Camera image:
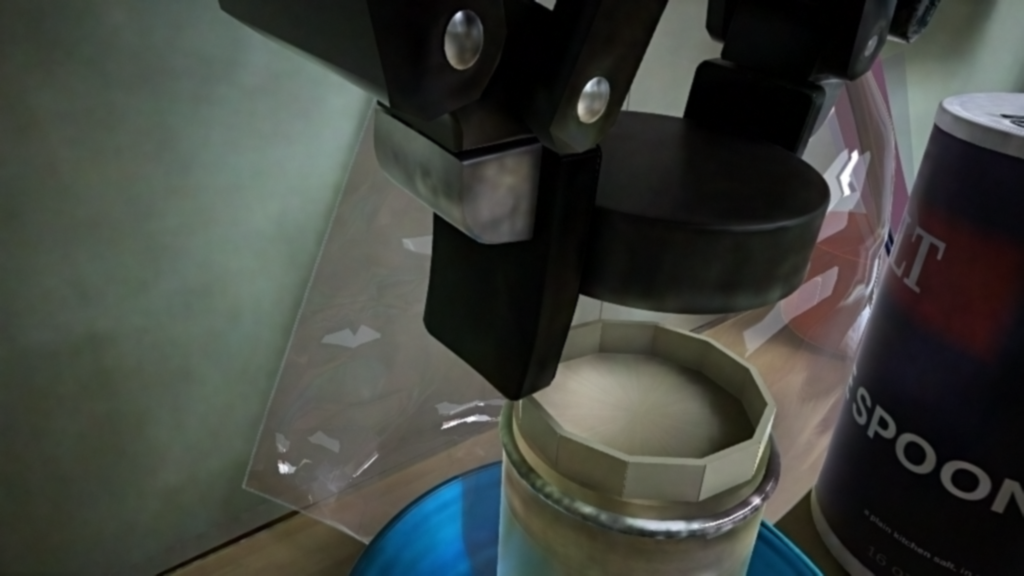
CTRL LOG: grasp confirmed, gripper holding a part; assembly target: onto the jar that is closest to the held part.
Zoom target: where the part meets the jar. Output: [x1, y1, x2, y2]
[450, 86, 940, 576]
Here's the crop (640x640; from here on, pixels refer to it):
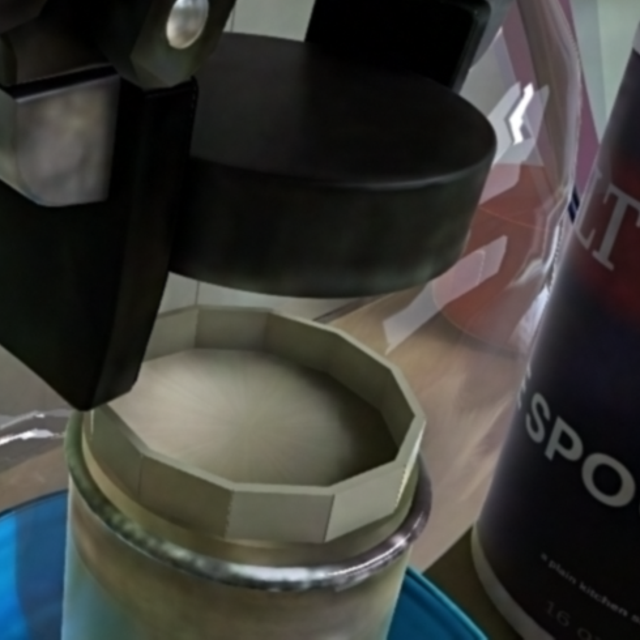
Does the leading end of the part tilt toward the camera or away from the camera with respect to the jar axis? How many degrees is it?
Away, 3 degrees
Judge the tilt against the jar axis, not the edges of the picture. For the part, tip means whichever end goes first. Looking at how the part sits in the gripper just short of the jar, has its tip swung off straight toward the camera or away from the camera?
Its tip has swung 3° away from the camera.
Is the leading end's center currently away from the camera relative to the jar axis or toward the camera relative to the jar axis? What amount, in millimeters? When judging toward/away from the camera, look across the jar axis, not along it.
Away, 1.0 mm
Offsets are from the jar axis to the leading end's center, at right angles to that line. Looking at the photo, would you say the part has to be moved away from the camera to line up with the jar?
No
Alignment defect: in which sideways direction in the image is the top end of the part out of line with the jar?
Right
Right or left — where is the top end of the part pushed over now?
It is pushed over to the right.
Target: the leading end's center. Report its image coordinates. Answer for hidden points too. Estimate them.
(252, 188)
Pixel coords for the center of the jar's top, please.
(253, 384)
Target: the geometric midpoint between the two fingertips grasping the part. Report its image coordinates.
(200, 297)
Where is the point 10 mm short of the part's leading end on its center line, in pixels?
(268, 111)
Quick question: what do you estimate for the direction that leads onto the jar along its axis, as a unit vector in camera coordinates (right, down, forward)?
[-0.05, 0.89, 0.45]
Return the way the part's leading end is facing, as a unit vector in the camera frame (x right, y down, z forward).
[-0.09, 0.86, 0.50]
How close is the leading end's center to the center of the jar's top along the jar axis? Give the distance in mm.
27.2 mm
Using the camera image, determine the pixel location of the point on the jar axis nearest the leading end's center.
(283, 196)
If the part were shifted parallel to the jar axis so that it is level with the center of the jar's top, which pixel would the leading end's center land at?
(225, 375)
